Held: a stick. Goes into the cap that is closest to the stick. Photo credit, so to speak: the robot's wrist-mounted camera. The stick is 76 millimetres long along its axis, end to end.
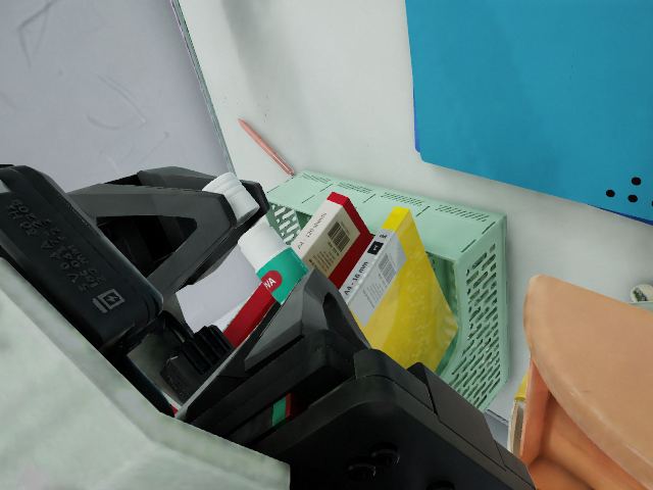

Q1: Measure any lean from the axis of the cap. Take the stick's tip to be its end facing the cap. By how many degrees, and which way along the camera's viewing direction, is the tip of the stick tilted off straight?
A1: 5° away from the camera

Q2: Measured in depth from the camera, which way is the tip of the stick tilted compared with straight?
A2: Away from the camera

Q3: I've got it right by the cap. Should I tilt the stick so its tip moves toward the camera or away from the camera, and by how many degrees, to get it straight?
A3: Tip toward the camera, 5°
